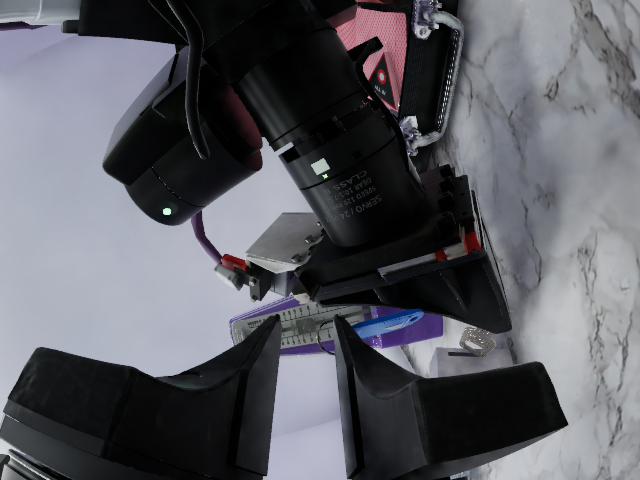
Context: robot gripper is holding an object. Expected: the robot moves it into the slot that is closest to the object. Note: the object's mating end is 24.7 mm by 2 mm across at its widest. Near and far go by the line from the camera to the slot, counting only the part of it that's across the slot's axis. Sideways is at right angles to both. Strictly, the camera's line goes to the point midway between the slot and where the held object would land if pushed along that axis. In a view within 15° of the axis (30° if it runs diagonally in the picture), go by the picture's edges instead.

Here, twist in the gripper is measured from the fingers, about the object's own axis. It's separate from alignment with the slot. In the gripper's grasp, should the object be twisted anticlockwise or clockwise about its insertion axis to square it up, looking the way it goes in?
Anticlockwise
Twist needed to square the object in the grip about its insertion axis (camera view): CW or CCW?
CCW
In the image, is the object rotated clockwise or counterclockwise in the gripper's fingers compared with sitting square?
clockwise
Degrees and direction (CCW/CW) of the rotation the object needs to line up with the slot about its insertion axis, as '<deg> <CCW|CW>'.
29.0 CCW
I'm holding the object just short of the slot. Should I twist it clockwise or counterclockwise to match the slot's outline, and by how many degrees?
Counterclockwise, 29.0 degrees.
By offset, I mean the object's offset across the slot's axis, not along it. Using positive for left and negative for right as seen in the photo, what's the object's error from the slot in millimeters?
-2.8 mm
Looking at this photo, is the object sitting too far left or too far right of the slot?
It's sitting too far right.
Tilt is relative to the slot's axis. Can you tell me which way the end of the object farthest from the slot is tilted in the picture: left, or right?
Right
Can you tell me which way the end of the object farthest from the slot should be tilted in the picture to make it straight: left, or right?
Left
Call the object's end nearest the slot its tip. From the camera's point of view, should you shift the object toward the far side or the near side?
The near side
